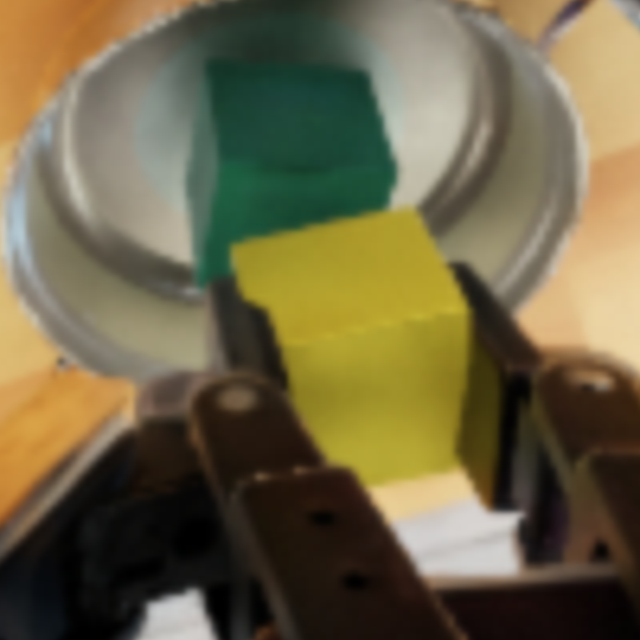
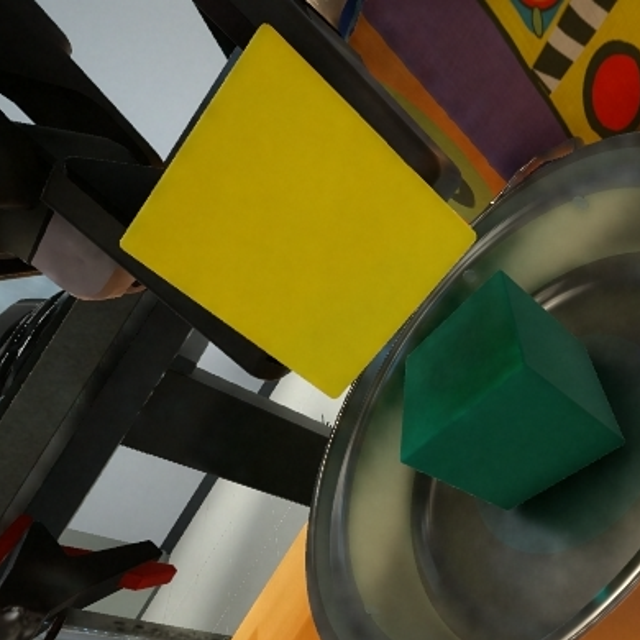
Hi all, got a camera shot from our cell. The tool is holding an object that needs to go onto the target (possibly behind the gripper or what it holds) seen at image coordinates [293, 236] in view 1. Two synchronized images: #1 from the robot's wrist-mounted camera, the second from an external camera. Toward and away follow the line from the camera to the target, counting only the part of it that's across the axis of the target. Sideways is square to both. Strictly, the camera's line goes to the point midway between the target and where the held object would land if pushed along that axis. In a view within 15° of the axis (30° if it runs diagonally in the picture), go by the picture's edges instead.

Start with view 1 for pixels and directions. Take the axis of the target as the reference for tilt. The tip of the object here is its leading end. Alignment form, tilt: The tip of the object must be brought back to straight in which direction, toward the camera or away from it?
The tip must be brought back 13.2° toward the camera.

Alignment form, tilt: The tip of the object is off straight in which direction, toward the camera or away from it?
The tip is off straight by 13.2° away from the camera.

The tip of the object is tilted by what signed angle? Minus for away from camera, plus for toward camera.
-13.2°

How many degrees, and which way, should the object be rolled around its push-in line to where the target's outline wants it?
17.5° clockwise.

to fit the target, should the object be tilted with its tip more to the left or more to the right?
right

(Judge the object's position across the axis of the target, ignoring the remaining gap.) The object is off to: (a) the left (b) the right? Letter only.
b

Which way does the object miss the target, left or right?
right

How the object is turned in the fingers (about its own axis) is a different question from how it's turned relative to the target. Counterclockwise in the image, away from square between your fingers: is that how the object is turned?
Yes

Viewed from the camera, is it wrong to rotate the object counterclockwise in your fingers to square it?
Yes

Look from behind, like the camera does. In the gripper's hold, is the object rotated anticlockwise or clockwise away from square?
It's rotated anticlockwise by 10.5 degrees.

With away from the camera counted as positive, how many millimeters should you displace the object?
-2.5 mm

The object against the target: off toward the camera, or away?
away
